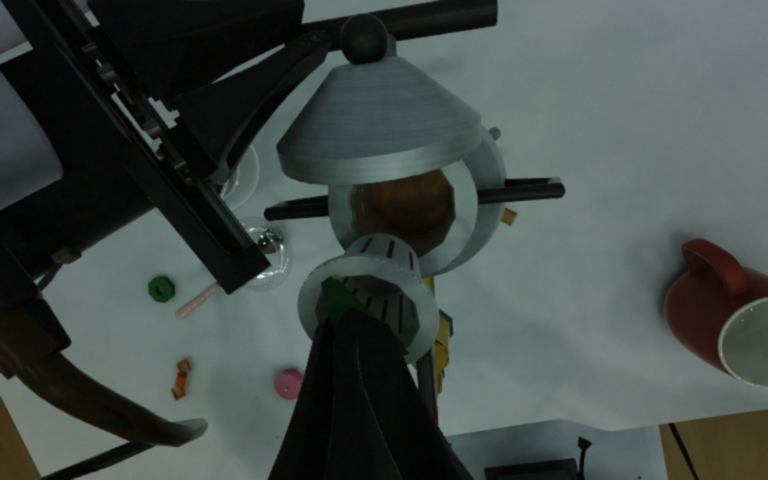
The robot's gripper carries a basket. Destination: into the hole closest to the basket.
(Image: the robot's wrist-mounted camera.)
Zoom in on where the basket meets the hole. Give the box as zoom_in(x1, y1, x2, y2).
zoom_in(220, 30, 600, 410)
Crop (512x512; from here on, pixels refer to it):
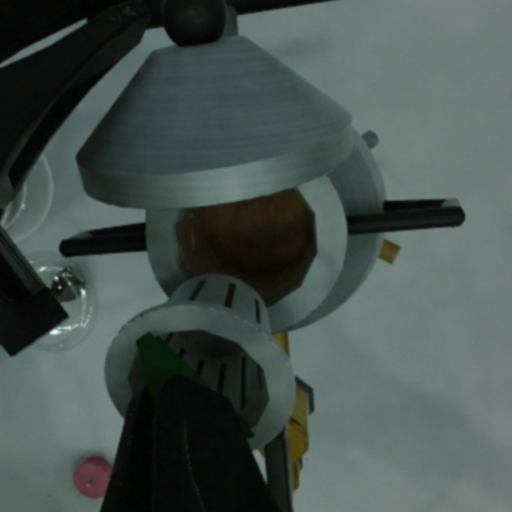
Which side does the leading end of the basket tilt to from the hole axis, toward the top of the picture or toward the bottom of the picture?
up
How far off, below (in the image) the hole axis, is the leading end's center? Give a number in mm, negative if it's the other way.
26.4
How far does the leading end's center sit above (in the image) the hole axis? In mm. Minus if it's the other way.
-26.4
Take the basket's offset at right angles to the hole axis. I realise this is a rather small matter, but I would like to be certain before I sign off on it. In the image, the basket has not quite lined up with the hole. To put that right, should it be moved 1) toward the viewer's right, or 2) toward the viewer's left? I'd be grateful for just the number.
1
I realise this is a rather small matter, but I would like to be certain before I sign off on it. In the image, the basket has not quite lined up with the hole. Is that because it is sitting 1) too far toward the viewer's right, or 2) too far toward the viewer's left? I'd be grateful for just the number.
2
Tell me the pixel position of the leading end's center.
[218, 317]
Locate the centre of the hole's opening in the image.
[243, 238]
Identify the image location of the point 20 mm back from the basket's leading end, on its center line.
[207, 352]
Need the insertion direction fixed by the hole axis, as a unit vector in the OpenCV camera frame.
[0.16, -0.21, 0.96]
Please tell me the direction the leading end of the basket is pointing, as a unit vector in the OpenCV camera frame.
[0.15, -0.48, 0.86]
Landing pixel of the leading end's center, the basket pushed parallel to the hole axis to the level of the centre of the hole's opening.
[220, 314]
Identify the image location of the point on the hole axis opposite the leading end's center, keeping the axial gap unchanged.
[241, 240]
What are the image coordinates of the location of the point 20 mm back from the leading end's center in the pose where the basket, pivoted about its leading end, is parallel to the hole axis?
[206, 336]
